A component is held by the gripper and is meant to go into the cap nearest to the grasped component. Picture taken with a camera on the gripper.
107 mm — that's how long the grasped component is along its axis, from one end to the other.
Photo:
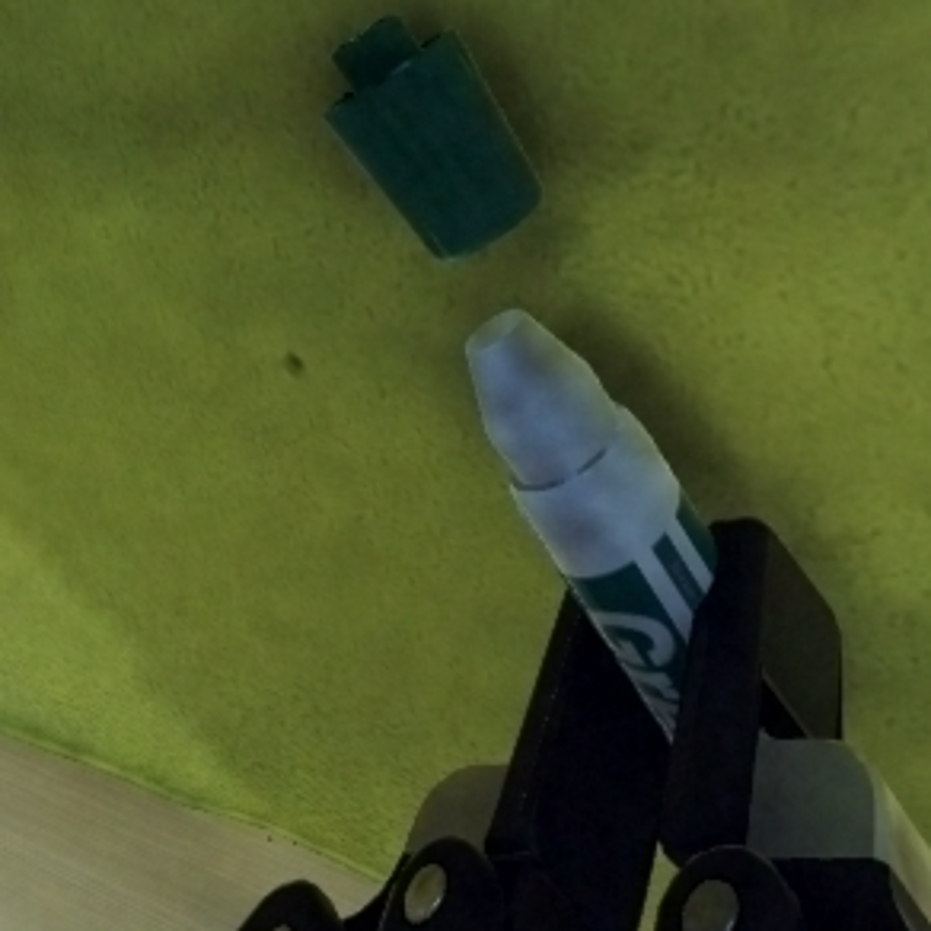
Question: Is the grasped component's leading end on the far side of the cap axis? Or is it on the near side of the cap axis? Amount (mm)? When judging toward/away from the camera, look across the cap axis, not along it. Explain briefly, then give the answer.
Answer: Leading end at (494, 329), cap at (490, 222)
Gap along the axis ≈ 8.5 mm
Pushed straight in, it lands at (453, 271)
Its miss has a component of 19.2 px to the near side
Scale that way ≈ 2.32 px/mm
Offset = 19.2 / 2.32 = 8.3 mm
=> Near side, 8.3 mm
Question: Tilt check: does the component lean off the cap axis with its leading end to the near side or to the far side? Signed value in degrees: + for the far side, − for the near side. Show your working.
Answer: Leading end at (494, 329)
30 mm back along its center line: (622, 532)
If it were straight, that would be at (627, 522)
The difference has a component of 6.1 px to the near side
At about 5.19 px/mm, that's 6.1 / 5.19 = 1.2 mm
Its tail end leans asin(1.2 / 30) = 2° that way, so its leading end points to the far side
=> 2
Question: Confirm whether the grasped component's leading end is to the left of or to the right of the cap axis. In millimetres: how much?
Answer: Left, 6.8 mm
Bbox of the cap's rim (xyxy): [440, 188, 539, 259]
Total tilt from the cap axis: 3°
